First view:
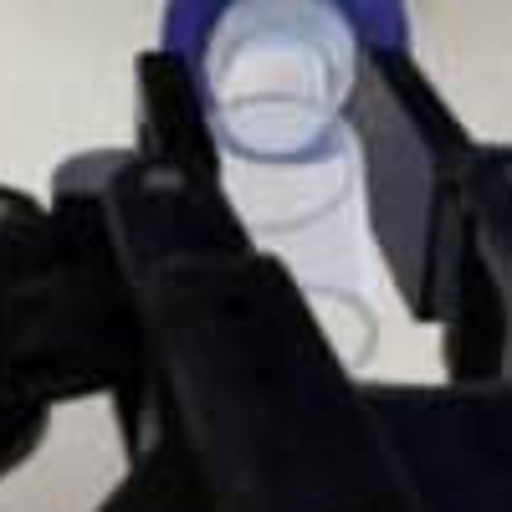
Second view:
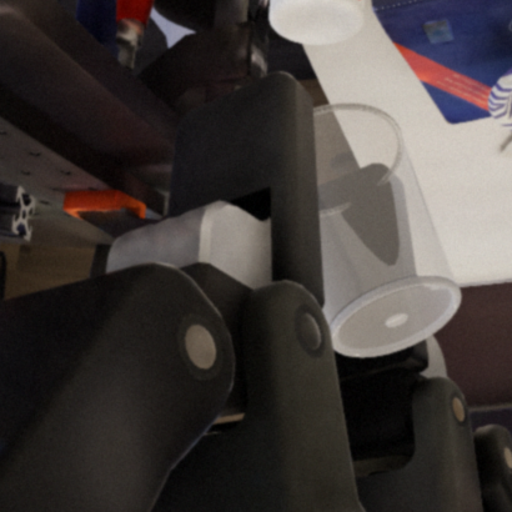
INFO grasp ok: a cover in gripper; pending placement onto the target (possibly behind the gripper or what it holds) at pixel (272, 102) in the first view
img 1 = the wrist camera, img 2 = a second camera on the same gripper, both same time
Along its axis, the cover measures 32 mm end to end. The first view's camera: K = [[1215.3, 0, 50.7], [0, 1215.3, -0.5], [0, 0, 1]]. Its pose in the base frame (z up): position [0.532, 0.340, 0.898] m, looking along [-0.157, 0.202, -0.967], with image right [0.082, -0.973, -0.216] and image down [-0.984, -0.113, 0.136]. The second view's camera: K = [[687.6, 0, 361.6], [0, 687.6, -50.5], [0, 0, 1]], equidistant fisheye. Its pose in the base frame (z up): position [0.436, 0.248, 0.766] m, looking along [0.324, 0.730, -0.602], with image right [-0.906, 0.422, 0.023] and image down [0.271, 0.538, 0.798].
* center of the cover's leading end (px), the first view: (267, 163)
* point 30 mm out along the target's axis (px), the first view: (264, 149)
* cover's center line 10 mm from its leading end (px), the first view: (276, 214)
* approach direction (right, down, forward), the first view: [0.22, -0.14, 0.97]
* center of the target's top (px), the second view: (316, 23)
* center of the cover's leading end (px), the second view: (327, 162)
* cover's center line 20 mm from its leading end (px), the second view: (368, 257)
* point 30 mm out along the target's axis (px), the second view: (315, 180)
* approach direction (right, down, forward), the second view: [-0.02, -0.80, 0.60]
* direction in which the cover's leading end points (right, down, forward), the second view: [-0.32, -0.47, 0.82]
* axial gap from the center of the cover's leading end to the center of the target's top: 27.4 mm
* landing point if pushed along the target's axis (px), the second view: (327, 18)
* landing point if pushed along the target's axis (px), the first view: (274, 118)
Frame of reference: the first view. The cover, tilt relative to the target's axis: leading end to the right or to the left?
left
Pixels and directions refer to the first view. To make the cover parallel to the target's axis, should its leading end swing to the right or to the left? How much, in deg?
10° right
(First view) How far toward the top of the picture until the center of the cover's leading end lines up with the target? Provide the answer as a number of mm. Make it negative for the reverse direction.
2.7
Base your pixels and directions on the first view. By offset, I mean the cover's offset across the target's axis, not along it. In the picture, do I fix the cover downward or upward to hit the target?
Fix it upward in the picture.
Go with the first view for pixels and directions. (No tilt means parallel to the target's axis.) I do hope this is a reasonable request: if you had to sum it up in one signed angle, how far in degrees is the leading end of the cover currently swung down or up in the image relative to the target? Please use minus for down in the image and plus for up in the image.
+27°
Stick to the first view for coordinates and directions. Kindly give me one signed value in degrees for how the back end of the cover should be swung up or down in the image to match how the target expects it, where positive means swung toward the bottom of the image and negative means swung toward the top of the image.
-27°
